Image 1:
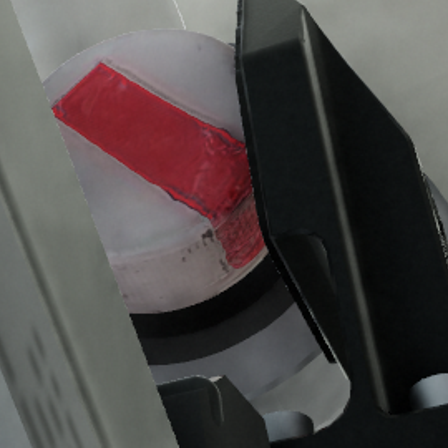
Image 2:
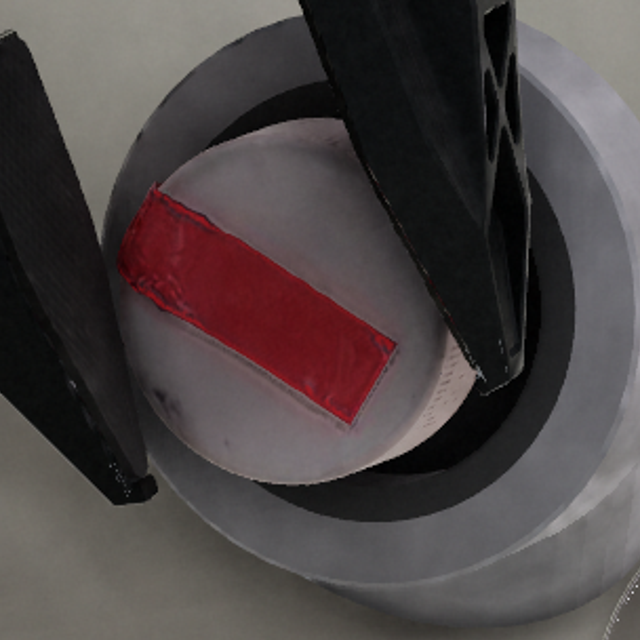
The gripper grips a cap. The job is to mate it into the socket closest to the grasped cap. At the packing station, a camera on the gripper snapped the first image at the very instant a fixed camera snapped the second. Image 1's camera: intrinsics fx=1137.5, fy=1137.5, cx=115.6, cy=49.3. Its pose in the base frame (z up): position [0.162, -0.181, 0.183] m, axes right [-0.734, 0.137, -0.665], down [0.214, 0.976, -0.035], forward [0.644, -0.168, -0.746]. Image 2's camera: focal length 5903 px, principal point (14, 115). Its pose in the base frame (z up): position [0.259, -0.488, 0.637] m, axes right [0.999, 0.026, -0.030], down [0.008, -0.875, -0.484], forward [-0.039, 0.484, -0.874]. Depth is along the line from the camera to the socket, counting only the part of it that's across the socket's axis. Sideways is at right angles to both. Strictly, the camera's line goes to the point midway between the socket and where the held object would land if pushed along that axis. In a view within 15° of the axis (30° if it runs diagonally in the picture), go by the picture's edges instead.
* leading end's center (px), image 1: (161, 190)
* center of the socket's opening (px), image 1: (170, 208)
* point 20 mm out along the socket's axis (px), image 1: (131, 133)
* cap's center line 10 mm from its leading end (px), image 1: (141, 151)
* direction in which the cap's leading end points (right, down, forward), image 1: [0.31, 0.63, 0.71]
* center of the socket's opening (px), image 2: (362, 300)
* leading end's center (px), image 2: (326, 293)
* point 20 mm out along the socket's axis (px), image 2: (296, 321)
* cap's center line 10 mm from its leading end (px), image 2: (293, 305)
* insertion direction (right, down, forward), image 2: [0.41, -0.09, 0.91]
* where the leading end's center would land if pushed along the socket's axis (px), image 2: (351, 285)
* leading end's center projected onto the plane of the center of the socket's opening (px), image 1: (176, 218)

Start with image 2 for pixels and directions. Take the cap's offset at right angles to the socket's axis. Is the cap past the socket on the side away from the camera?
Yes

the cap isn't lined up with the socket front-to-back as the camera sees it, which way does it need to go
forward, toward the camera

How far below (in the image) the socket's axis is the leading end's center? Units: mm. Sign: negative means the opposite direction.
-1.9

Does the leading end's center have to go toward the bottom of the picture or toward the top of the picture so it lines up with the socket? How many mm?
1.9 mm down

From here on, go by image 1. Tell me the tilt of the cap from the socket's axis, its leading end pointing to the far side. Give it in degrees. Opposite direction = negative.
-1

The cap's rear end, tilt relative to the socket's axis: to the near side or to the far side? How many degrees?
1 deg to the far side

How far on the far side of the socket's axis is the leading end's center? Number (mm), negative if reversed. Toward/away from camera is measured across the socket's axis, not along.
-2.0

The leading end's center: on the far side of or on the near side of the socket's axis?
near side
